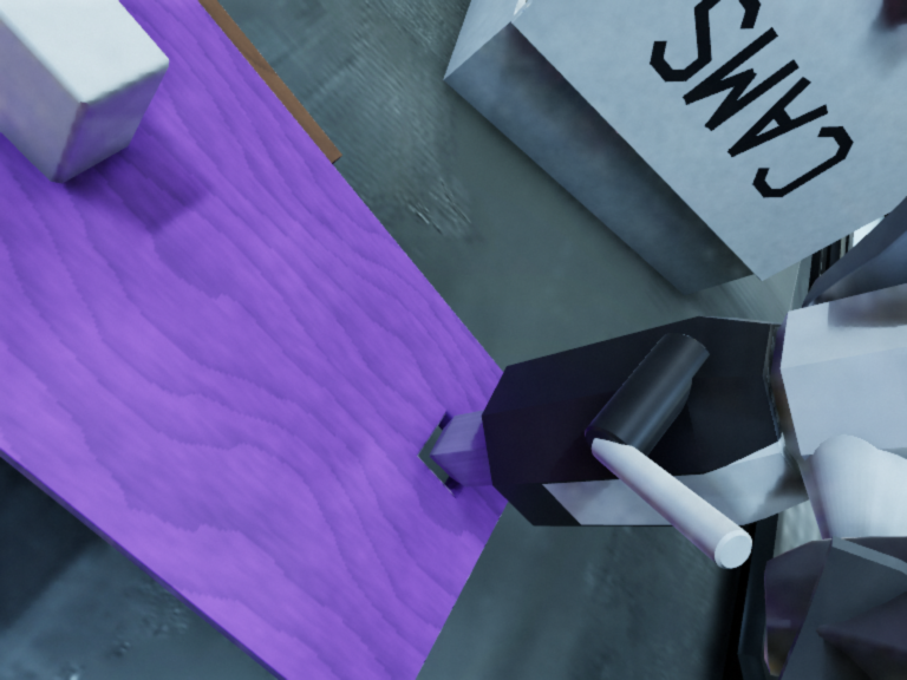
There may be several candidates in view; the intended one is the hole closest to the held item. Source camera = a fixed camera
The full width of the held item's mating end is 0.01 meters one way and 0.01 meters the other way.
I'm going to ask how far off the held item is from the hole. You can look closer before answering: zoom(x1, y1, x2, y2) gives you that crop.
zoom(360, 320, 600, 560)
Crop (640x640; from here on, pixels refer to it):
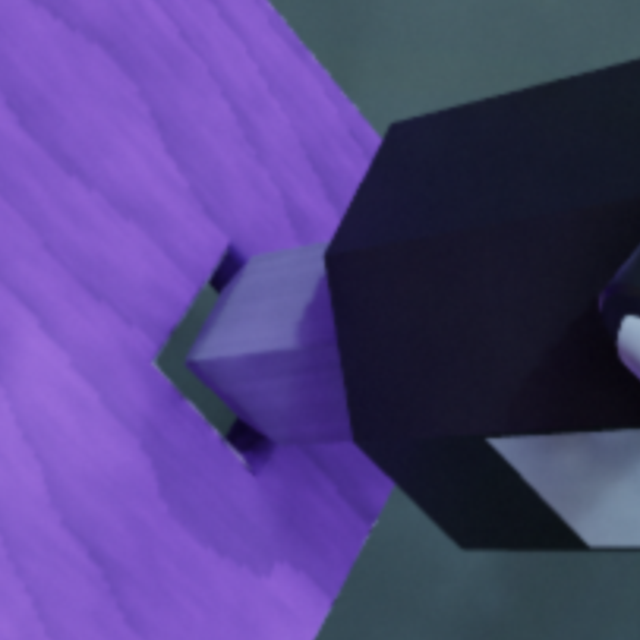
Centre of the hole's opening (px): [243, 355]
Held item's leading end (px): [233, 354]
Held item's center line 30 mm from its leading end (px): [553, 312]
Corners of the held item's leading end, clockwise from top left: [221, 277], [288, 344], [244, 433], [173, 365]
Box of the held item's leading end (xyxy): [173, 277, 288, 433]
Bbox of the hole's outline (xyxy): [155, 245, 324, 468]
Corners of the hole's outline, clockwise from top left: [233, 245], [324, 349], [254, 468], [155, 361]
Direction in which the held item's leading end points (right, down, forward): [-0.66, 0.22, 0.72]
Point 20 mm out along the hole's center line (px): [434, 329]
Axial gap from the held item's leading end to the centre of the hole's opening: 1.1 mm
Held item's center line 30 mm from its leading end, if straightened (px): [543, 311]
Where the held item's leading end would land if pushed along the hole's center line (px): [223, 355]
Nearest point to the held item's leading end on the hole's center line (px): [252, 354]
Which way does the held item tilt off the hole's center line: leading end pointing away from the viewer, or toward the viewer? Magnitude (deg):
Toward, 1.7°
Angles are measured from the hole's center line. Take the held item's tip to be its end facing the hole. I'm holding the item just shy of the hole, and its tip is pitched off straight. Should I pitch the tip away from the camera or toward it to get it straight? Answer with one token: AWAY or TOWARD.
AWAY
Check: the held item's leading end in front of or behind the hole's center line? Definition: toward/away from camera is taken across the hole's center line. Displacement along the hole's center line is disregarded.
In front
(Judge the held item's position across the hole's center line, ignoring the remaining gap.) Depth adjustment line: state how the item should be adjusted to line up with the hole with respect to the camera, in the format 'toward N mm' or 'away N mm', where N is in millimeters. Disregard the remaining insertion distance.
away 1.9 mm
